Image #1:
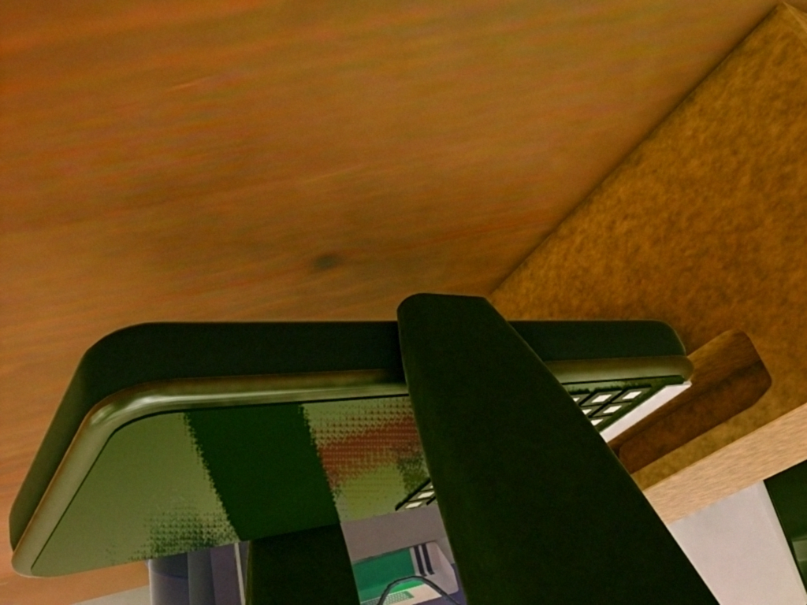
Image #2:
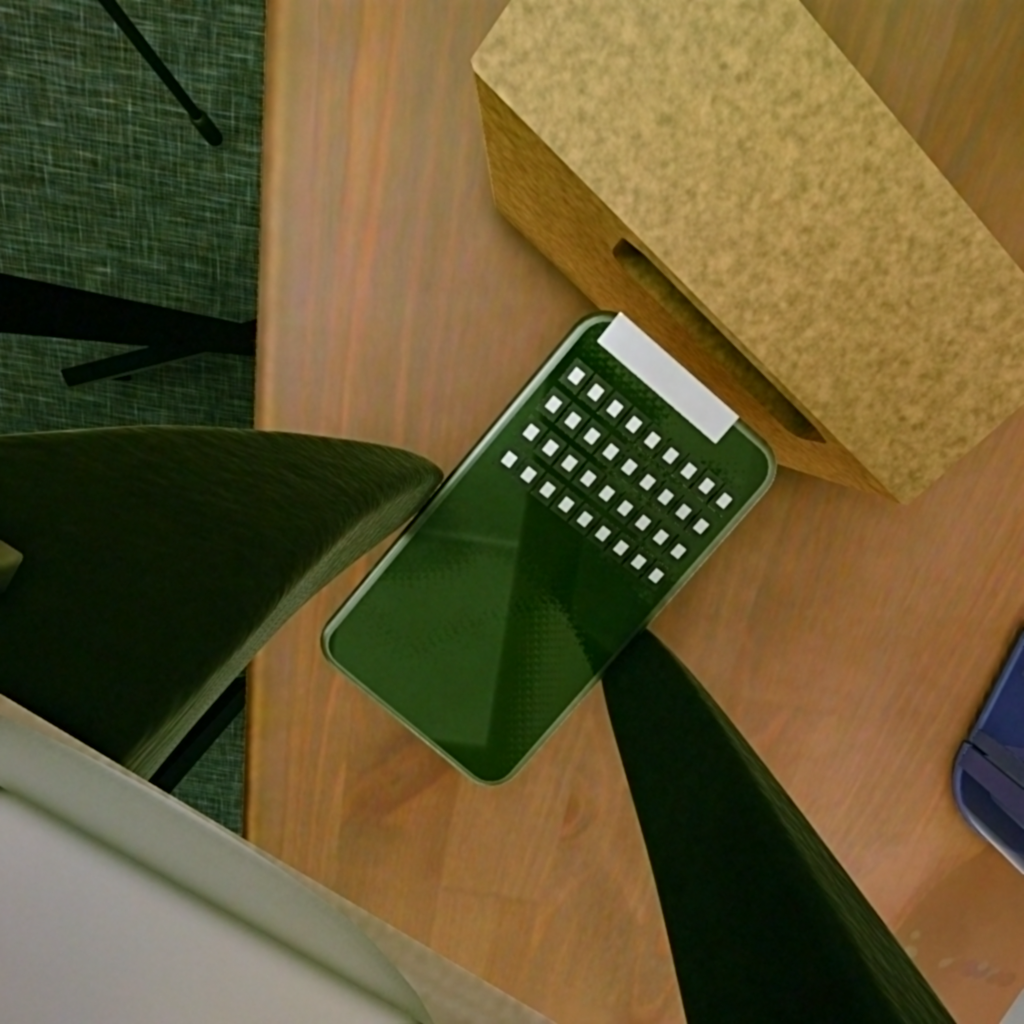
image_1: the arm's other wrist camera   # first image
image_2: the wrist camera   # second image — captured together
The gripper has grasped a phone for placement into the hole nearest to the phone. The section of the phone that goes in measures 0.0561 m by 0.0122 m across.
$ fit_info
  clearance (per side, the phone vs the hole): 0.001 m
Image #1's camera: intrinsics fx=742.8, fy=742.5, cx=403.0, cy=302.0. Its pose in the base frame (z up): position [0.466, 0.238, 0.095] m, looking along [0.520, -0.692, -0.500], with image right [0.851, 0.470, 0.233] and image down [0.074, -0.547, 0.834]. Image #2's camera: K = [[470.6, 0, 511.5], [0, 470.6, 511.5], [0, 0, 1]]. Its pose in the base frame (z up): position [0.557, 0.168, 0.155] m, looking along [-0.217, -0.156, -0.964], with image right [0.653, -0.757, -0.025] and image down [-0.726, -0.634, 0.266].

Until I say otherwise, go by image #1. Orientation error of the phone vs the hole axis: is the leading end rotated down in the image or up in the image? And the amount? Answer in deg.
5° up
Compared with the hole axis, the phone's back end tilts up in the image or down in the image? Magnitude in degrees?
5° down
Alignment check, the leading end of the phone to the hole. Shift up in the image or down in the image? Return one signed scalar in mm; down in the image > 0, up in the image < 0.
3
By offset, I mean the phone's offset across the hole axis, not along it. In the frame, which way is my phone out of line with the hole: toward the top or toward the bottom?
top
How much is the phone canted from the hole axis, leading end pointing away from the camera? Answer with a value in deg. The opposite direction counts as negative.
-1
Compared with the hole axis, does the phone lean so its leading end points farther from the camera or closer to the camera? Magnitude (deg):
1° closer
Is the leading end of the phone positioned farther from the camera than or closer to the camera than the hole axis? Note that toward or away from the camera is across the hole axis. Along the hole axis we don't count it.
Farther
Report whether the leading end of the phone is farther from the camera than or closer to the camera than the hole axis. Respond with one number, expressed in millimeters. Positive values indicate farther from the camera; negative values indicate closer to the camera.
3
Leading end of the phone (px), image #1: (607, 410)
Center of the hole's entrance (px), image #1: (644, 426)
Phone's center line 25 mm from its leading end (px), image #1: (510, 421)
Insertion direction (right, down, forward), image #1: [0.85, 0.07, 0.52]
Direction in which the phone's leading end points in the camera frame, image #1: [0.86, -0.01, 0.51]
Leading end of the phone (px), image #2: (691, 379)
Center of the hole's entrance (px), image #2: (718, 347)
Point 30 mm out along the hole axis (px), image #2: (615, 457)
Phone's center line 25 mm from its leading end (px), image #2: (616, 470)
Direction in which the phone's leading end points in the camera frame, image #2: [0.61, -0.78, -0.16]
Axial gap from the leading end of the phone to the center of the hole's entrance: 7 mm
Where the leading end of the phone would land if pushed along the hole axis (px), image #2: (715, 353)
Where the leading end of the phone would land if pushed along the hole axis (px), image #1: (631, 410)
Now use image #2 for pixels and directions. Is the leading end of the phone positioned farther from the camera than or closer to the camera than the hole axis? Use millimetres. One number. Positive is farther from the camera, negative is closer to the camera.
4
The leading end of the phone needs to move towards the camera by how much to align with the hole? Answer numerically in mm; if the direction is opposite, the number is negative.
4
